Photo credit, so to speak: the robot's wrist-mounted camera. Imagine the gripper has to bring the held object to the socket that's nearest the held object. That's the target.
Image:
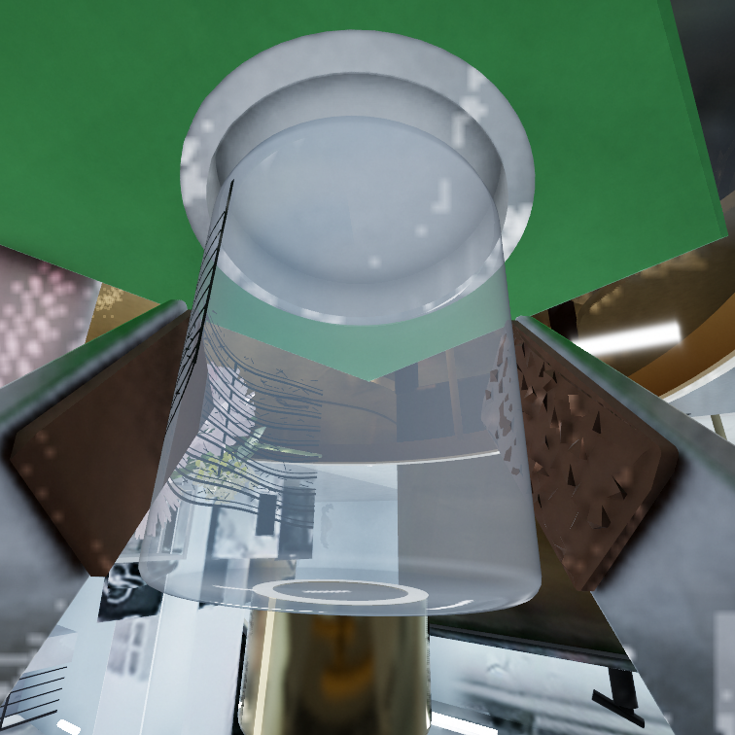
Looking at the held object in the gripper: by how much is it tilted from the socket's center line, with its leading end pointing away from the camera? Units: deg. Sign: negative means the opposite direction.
0.7
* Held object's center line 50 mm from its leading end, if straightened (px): [349, 451]
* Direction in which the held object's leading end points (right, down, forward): [0.04, -0.94, 0.33]
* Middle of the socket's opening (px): [356, 239]
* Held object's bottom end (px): [355, 253]
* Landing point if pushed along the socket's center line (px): [355, 250]
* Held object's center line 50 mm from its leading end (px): [347, 450]
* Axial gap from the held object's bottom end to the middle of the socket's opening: 0.9 mm
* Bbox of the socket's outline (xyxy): [207, 71, 507, 317]

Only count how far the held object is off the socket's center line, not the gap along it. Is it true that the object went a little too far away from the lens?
Yes

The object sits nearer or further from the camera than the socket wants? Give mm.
Further, 3.8 mm.

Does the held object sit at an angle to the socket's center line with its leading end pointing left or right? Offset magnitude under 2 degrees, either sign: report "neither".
neither
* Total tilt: 1.0 degrees
